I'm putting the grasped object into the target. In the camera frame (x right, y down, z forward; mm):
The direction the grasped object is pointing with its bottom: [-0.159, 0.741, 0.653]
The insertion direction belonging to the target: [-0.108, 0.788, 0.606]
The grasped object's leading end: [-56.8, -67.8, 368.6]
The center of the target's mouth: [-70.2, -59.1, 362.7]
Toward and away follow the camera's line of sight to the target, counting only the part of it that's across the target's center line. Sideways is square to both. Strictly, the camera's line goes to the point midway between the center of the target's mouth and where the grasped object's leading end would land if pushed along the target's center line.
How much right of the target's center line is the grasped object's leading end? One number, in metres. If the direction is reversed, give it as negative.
0.014

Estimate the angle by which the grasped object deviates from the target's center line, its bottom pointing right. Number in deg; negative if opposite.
-2

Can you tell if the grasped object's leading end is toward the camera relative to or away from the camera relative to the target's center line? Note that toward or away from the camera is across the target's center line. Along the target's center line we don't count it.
Away

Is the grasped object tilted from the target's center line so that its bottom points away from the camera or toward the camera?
Away
